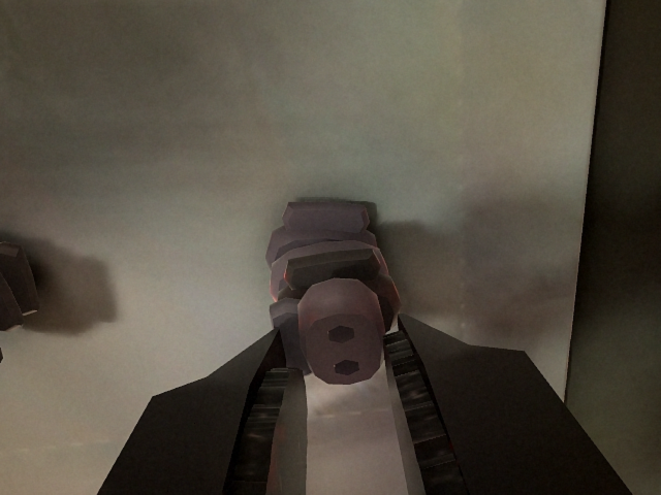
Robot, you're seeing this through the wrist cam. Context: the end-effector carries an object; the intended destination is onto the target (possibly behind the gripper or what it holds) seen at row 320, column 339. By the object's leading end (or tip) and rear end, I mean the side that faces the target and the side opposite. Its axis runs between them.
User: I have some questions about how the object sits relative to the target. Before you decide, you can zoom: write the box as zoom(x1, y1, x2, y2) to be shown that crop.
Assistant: zoom(220, 190, 480, 450)
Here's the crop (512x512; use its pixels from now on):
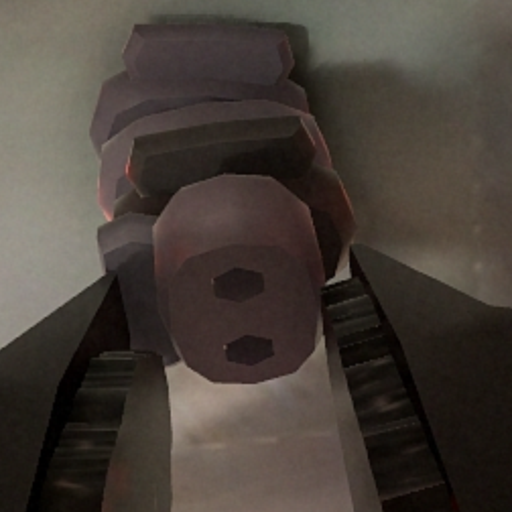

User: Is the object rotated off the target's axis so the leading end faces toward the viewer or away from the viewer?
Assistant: Toward

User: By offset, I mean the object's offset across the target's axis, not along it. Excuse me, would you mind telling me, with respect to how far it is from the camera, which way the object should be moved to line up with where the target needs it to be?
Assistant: Farther from the camera

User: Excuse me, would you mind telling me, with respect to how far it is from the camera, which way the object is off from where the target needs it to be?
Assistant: Too near the camera
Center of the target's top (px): [235, 257]
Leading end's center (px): [236, 249]
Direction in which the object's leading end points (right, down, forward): [-0.07, -0.70, 0.71]
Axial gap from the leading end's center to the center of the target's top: 0.0026 m
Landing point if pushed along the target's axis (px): [234, 231]
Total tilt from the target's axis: 13°
